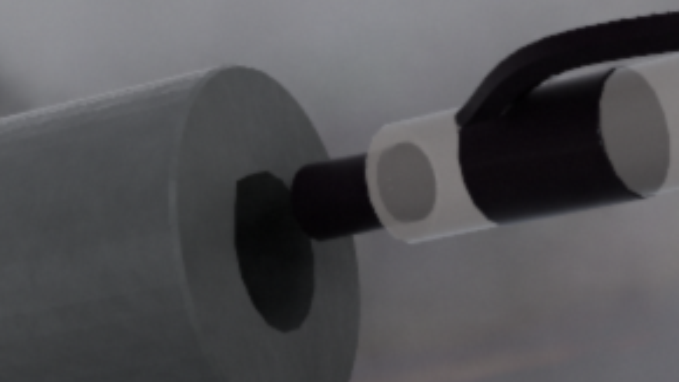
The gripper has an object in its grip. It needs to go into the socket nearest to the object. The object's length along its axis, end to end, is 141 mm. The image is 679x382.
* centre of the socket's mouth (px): [273, 248]
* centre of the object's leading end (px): [313, 203]
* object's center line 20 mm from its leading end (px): [496, 163]
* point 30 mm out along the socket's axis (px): [584, 186]
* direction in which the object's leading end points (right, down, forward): [-0.75, 0.18, 0.64]
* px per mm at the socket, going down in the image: 11.1
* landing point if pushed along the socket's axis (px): [282, 209]
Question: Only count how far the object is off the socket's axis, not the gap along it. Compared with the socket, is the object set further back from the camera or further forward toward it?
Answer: Further back
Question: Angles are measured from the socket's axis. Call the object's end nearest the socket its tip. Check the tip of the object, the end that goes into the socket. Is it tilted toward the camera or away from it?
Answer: Away from it
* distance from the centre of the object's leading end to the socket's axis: 4.5 mm
